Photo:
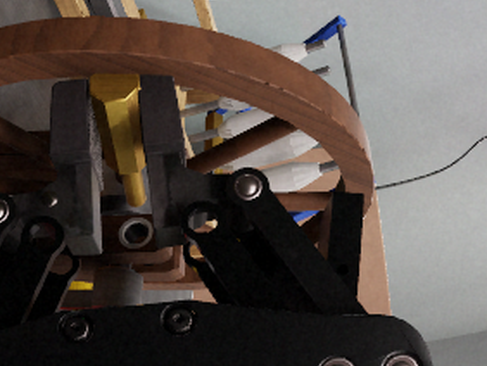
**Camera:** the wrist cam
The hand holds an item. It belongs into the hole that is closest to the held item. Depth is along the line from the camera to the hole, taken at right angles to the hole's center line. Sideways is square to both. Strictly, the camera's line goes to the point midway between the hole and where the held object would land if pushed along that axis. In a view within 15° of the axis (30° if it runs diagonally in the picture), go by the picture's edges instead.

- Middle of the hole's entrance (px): (135, 233)
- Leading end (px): (136, 200)
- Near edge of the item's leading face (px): (141, 207)
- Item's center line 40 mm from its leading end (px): (117, 101)
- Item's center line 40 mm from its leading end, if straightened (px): (78, 109)
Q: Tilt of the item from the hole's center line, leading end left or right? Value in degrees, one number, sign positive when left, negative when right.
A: 11
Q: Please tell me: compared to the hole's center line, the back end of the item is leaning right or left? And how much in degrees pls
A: Right, 11°
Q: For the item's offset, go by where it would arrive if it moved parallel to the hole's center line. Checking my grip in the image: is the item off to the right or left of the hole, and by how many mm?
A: Right, 5 mm
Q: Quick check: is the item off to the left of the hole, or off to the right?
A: It's off to the right.
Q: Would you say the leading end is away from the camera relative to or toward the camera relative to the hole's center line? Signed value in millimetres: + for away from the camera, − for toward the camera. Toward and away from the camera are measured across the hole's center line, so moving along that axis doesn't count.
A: 6
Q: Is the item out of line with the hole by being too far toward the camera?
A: No
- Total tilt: 12°
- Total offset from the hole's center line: 8 mm
